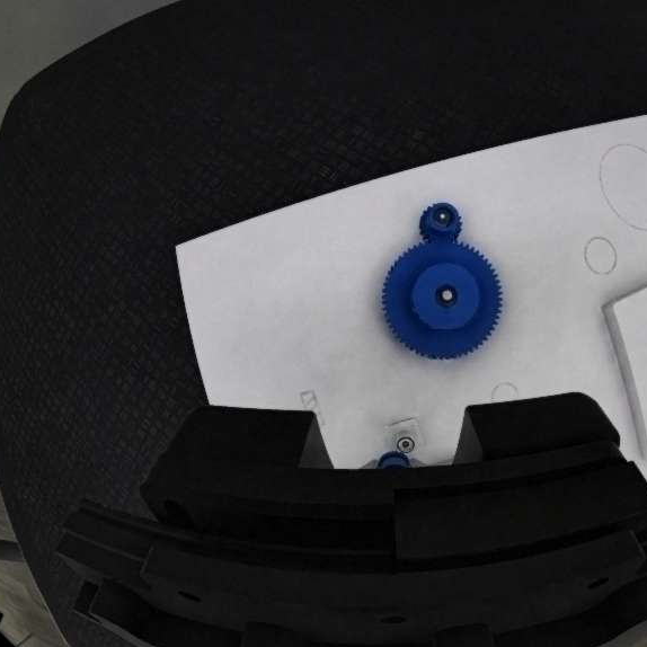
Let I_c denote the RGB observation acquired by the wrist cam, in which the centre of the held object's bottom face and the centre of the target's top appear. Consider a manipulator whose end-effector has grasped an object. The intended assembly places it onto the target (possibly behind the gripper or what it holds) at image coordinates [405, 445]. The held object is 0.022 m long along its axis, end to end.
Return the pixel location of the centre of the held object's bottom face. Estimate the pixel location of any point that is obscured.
[394, 465]

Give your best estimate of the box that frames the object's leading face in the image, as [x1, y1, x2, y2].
[377, 450, 410, 480]

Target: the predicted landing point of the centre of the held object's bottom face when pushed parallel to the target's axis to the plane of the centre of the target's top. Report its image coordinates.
[394, 453]

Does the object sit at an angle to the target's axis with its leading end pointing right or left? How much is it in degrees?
Unclear from this view: somewhere between 22° left and 10° right. I'd look again from closer, or from another side.

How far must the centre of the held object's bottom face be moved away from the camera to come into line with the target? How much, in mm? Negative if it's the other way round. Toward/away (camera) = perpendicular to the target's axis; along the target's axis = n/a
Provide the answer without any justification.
-3.9

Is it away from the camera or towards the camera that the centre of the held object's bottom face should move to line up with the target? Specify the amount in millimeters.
Towards, 3.9 mm

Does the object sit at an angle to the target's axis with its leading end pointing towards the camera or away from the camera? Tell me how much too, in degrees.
Unclear from this view: somewhere between 18° towards and 14° away. A closer look or another angle would help.

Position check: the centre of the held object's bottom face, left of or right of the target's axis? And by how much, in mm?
Left, 5.9 mm

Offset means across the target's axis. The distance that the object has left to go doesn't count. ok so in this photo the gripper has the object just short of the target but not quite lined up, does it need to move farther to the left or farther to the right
farther to the right
